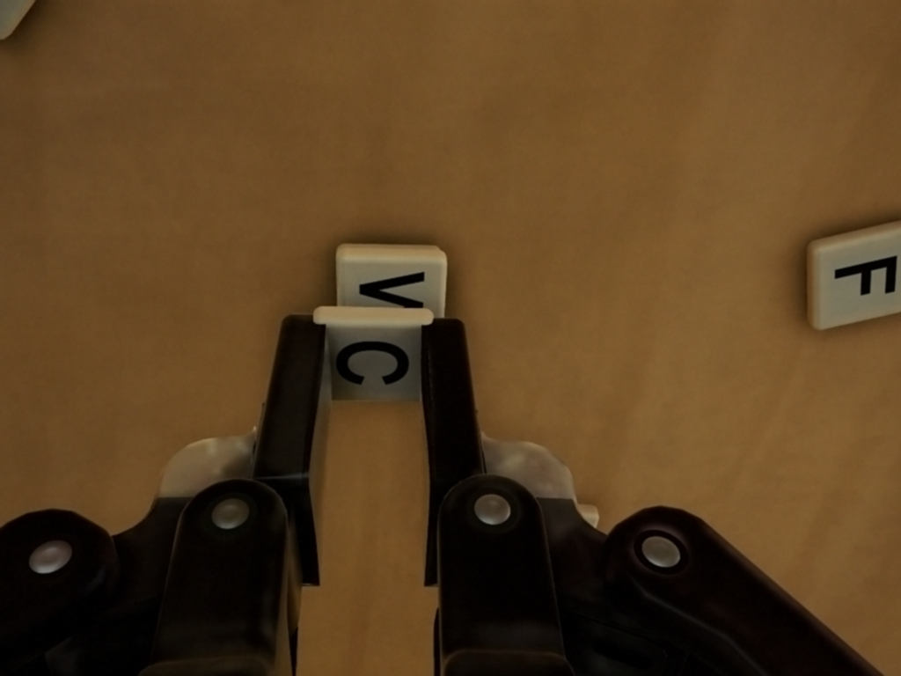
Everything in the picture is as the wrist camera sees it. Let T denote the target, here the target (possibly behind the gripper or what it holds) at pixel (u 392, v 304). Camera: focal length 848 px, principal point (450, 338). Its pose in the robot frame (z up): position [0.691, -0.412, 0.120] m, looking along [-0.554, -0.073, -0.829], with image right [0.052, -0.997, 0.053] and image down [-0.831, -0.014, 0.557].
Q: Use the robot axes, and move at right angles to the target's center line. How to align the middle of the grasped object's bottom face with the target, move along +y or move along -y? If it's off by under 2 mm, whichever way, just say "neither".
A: -y
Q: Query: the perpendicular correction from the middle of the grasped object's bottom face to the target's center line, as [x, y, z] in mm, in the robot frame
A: [-0.1, -3.1, 0.0]
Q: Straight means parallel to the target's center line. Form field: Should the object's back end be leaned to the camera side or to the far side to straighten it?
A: The back end should be leaned 11° to the camera side.
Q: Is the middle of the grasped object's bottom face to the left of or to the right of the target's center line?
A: Left
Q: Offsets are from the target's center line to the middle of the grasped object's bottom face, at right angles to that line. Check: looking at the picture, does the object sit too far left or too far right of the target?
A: Too far left
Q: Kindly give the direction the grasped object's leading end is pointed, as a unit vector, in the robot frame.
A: [0.19, 0.01, -0.98]
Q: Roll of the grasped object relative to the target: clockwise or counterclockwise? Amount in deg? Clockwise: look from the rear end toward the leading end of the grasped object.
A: 1 degree clockwise
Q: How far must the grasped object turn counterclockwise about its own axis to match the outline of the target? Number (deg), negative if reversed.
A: 1
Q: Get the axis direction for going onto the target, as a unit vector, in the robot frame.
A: [0.00, 0.00, -1.00]
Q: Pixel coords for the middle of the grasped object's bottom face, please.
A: (373, 346)
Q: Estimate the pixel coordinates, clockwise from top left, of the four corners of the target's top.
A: (337, 256), (448, 259), (443, 349), (340, 348)
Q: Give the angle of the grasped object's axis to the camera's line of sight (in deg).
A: 45
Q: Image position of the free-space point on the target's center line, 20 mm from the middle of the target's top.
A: (392, 371)
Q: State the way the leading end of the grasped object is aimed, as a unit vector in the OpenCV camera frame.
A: [-0.05, -0.70, 0.71]
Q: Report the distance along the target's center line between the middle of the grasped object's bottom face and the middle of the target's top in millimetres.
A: 13.4 mm
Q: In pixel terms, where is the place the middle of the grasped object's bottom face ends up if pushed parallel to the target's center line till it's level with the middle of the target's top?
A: (375, 303)
